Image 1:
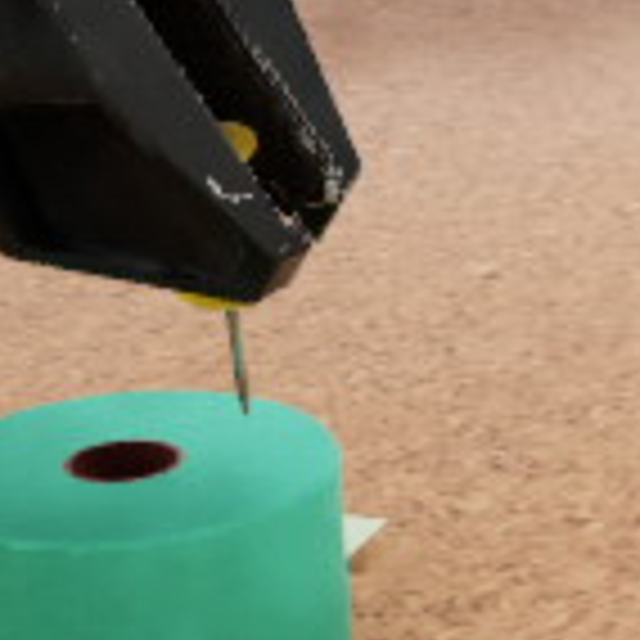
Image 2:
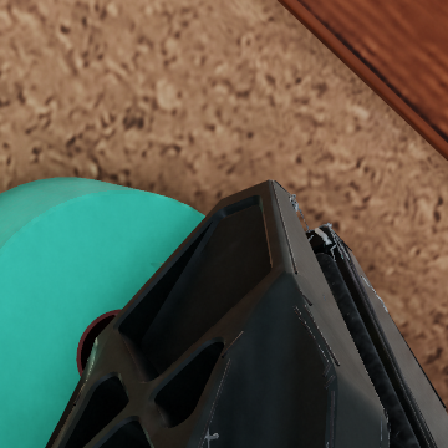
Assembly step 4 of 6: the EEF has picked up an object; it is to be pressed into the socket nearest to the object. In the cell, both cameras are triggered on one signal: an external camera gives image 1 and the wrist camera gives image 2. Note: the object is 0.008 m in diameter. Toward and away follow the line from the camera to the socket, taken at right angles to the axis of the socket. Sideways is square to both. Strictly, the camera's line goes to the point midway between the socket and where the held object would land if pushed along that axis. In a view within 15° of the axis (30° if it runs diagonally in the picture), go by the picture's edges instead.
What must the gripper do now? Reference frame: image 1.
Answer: Tilt the object's tail end 3.3 degrees to the right and 9.9 degrees further from the camera, pivoting on its leading end. Shift the object 9.9 mm to the left and 1.7 mm further from the camera. Then slide it straight in.
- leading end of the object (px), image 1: (246, 416)
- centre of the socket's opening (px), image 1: (123, 460)
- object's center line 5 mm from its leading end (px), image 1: (238, 359)
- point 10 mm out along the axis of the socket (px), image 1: (111, 340)
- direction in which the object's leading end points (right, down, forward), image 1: [0.14, 0.86, 0.49]
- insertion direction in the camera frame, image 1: [0.09, 0.94, 0.33]
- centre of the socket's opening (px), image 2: (120, 355)
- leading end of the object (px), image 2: (150, 263)
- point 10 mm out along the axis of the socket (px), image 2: (155, 374)
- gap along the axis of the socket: 3.4 mm
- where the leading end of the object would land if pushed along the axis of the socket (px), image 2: (138, 259)
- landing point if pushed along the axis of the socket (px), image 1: (249, 456)
